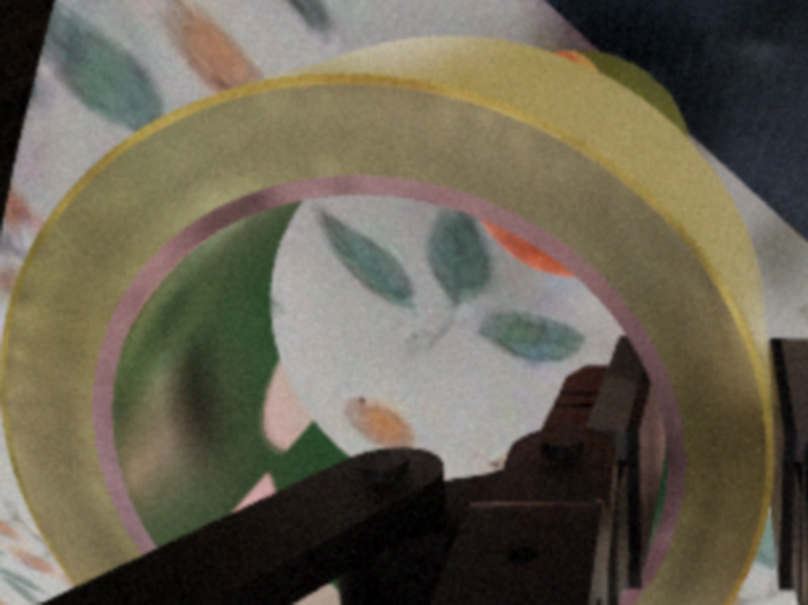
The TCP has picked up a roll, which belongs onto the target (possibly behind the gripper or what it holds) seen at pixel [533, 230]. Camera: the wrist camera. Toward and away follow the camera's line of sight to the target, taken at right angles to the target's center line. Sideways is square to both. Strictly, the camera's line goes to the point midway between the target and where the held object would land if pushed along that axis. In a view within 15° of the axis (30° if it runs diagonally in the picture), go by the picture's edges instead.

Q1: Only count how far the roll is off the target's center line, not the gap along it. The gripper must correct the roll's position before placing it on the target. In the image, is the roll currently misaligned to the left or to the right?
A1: To the right
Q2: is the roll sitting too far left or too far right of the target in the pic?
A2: too far right
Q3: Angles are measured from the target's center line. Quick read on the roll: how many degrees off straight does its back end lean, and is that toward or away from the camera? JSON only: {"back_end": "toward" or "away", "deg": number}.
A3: {"back_end": "toward", "deg": 26}
